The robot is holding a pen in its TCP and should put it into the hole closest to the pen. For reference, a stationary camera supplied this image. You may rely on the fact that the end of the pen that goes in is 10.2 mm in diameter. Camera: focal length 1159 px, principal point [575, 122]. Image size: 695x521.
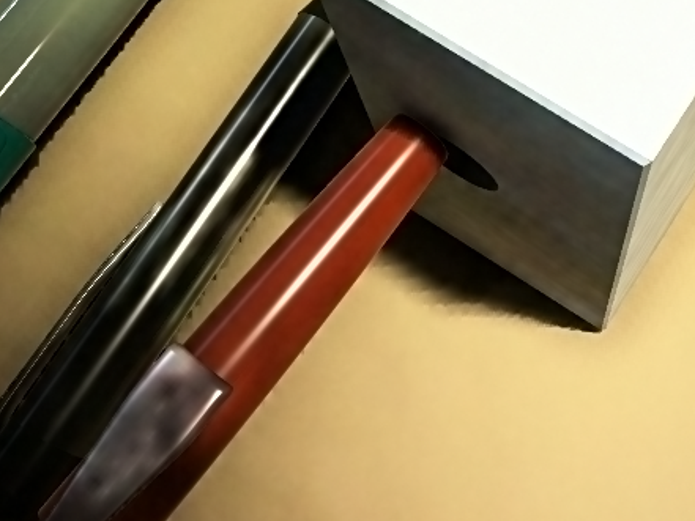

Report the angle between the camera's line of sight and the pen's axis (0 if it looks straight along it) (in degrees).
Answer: 79
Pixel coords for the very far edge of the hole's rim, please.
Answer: [446, 167]
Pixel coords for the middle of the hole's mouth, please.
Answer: [453, 159]
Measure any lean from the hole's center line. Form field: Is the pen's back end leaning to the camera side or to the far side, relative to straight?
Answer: The back end leans 2° to the far side.
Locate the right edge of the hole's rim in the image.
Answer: [497, 190]
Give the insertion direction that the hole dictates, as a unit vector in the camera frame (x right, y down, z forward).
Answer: [0.54, -0.79, 0.30]
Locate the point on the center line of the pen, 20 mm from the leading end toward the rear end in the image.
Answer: [310, 269]
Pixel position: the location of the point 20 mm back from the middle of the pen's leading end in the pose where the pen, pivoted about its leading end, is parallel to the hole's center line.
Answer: [320, 276]
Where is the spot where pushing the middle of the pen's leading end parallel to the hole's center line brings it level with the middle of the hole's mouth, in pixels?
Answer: [428, 127]
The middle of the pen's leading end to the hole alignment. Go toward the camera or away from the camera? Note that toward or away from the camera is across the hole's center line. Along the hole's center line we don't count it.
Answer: Away
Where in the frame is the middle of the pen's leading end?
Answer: [424, 132]
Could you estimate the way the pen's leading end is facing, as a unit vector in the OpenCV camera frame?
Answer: [0.60, -0.76, 0.27]
